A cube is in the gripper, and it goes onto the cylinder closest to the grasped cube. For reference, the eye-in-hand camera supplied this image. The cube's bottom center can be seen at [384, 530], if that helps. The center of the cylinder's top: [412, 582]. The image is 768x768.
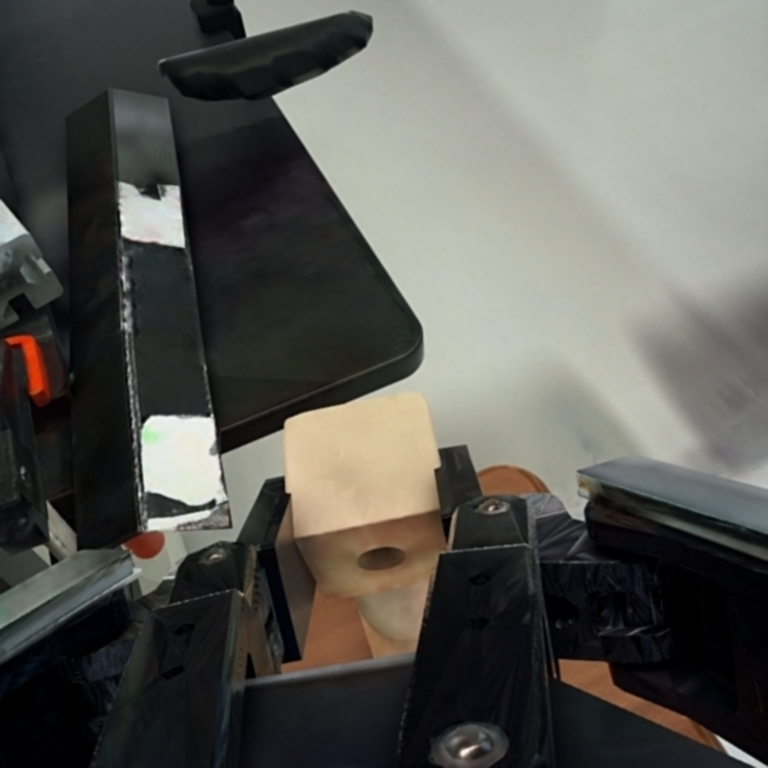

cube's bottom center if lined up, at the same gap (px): [406, 539]

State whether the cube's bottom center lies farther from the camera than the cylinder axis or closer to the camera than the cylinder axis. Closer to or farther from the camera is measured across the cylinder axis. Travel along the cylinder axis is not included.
farther

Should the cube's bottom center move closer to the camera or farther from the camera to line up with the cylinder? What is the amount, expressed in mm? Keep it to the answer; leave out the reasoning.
3 mm closer
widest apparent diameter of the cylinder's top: 120 px
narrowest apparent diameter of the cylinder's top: 114 px

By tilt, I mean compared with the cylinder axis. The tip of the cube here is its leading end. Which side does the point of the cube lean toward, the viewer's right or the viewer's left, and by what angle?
The viewer's right, 4°

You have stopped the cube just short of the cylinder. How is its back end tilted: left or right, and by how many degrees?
Left, 4°

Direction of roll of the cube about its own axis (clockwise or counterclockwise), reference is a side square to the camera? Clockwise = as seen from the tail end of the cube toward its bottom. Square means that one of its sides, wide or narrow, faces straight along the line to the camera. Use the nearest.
clockwise
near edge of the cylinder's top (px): [423, 641]
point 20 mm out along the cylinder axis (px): [407, 545]

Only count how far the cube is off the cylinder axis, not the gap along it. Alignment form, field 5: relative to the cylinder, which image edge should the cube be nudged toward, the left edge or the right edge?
Right edge

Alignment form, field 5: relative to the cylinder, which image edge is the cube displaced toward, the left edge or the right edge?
Left edge
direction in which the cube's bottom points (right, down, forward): [0.16, 0.60, 0.78]
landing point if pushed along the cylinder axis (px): [392, 573]
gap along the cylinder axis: 23 mm
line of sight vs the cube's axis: 28°
